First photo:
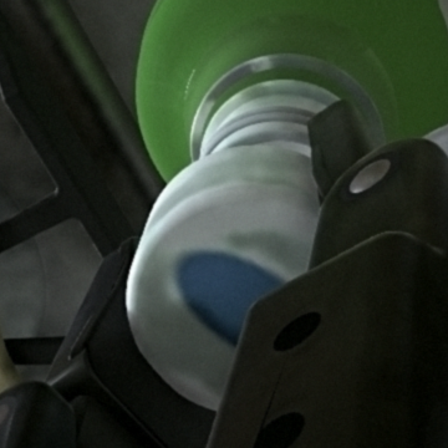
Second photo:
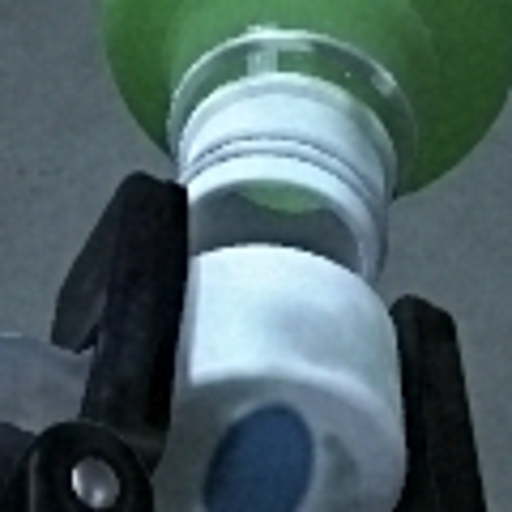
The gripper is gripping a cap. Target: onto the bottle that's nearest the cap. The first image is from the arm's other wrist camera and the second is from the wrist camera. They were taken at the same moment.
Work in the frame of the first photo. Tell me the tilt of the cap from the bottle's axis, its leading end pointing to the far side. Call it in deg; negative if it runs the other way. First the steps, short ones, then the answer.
Leading end at [257, 255]
10 mm back along its center line: [255, 286]
If it were straight, that would be at [252, 292]
The difference has a component of 6.9 px to the near side
At about 7.12 px/mm, that's 6.9 / 7.12 = 1.0 mm
Its rear end leans asin(1.0 / 10) = 6° that way, so its leading end points to the far side
So: +6

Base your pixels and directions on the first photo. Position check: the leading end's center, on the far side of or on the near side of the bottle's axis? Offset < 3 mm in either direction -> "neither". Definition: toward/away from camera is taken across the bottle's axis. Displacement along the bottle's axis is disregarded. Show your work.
The first photo: leading end at [257, 255], bottle at [279, 211]
The second photo: leading end at [259, 350], bottle at [271, 262]
Let g be the gap along the axis, d the offset away from the first photo's camera, and s the offset to the right in the first photo
s ≈ -2.2 mm
In the first photo it looks 6.0 mm out along the axis: 0.42 g + 0.91 d + 0.02 s = 6.0
In the second photo it looks 9.4 mm out along the axis: 0.67 g + 0.3 d + 0.68 s = 9.4
Solving: g = 16.8 mm, d = -1.1 mm
So: neither

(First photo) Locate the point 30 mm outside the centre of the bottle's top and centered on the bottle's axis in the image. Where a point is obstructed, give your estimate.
[267, 317]

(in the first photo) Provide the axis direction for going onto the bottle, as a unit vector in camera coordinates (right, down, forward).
[0.03, -0.47, 0.88]

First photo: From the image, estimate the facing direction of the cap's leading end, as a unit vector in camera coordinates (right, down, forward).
[-0.01, -0.39, 0.92]

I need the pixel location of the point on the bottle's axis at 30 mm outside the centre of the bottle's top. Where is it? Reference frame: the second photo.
[241, 463]

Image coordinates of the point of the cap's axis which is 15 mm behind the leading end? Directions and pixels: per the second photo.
[258, 461]

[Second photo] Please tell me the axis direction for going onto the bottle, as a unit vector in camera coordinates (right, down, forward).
[0.12, -0.47, 0.87]

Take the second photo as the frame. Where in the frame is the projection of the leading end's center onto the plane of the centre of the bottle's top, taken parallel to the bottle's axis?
[274, 247]

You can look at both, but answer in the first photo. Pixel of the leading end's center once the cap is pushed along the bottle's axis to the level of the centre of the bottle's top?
[265, 203]
